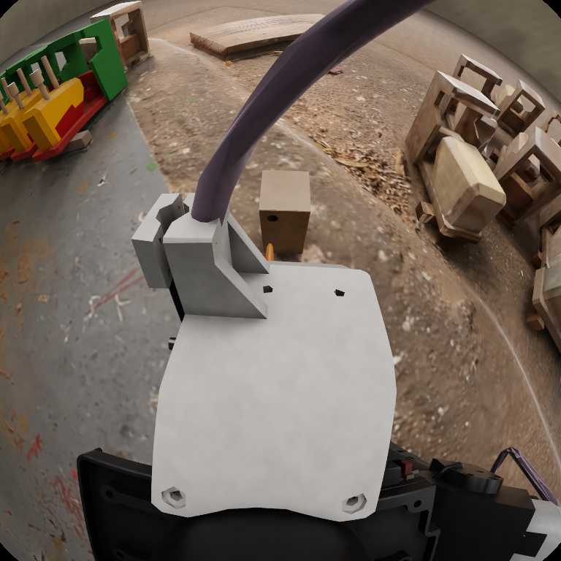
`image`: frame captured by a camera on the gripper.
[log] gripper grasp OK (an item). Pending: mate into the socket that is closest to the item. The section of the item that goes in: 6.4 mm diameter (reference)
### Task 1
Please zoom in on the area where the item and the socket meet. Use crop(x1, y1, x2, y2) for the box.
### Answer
crop(220, 180, 320, 280)
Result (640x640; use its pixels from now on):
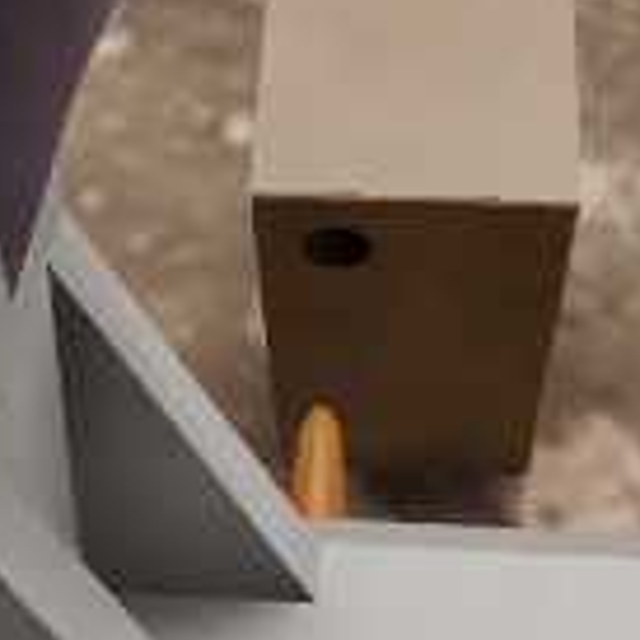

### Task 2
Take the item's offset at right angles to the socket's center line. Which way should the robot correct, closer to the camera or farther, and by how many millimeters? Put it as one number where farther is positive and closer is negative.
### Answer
-2 mm

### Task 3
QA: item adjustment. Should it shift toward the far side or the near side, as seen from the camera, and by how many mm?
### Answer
Near side, 2 mm

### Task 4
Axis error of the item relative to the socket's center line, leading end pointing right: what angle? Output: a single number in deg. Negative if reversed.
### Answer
0

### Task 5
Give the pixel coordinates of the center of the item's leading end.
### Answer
[321, 412]

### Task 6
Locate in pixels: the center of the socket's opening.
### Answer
[336, 248]

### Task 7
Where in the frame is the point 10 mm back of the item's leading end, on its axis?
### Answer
[318, 485]

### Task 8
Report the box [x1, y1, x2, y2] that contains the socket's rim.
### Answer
[300, 228, 372, 268]

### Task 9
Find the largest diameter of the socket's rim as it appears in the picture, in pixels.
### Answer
72

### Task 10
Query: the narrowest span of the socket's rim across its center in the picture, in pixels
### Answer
39

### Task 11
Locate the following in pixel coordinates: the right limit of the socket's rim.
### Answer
[372, 250]

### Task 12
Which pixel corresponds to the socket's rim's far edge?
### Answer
[335, 268]

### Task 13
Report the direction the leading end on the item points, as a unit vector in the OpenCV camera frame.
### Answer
[0.01, -0.89, 0.46]

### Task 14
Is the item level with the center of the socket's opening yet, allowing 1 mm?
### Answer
no

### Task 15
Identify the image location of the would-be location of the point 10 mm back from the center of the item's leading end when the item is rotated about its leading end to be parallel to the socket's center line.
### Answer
[317, 491]

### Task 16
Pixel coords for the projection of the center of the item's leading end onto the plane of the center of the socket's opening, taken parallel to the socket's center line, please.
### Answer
[329, 257]
